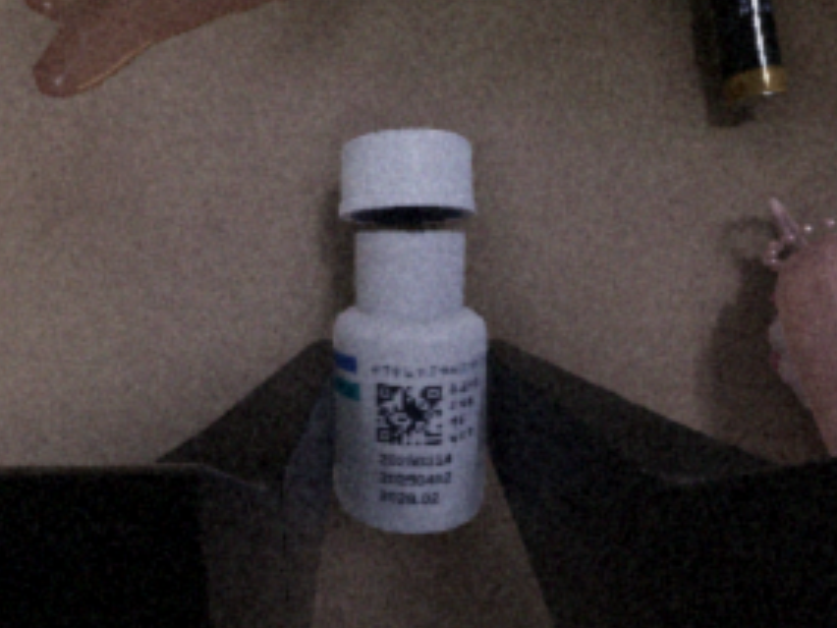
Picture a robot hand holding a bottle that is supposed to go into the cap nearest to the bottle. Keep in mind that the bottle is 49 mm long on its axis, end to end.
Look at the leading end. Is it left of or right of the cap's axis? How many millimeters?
0 mm
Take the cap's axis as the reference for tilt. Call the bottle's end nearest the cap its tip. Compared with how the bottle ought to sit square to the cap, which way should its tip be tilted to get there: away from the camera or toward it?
Away from the camera
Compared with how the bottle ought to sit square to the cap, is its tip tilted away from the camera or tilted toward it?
Toward it
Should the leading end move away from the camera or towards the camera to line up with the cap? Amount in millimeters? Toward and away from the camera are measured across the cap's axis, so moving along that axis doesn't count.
Can't tell exactly from this view: probably between 7 mm towards and 9 mm away. I'd look again from closer, or from another side.
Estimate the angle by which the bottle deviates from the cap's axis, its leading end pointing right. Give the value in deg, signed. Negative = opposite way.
+1
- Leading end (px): (409, 232)
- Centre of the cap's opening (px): (406, 215)
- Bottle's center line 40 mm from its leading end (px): (408, 453)
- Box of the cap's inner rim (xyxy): [349, 206, 464, 223]
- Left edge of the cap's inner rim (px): (349, 217)
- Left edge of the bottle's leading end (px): (355, 232)
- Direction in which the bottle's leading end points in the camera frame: [-0.01, -1.00, -0.08]
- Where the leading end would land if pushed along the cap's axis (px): (408, 212)
